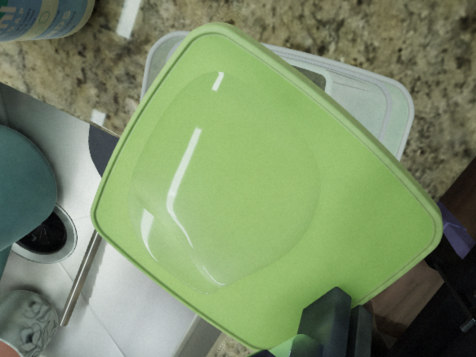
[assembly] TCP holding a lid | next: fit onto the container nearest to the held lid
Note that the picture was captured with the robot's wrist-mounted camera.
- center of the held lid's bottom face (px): (245, 218)
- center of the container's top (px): (260, 184)
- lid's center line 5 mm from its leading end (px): (241, 225)
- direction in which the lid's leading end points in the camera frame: [0.26, -0.46, 0.85]
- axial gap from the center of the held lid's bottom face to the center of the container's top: 16.0 mm
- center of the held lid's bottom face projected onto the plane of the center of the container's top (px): (248, 200)
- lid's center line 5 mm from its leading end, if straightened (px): (244, 225)
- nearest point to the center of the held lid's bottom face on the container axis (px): (258, 201)
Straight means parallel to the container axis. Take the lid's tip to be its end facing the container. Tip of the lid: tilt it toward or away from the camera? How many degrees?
Away, 4°
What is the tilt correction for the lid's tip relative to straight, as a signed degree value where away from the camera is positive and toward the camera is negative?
+4°
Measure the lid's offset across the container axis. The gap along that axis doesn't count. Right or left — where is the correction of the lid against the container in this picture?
Right
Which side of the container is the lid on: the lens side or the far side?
the far side
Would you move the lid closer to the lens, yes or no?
Yes
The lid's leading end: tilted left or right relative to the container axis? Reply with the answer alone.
right
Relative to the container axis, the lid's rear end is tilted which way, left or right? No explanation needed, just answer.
left
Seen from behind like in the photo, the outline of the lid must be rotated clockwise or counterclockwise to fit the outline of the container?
counterclockwise
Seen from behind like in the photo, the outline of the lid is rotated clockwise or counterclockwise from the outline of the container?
clockwise
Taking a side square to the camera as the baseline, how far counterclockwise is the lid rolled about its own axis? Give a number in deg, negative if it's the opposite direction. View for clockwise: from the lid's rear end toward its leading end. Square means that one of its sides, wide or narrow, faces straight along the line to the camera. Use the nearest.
-12
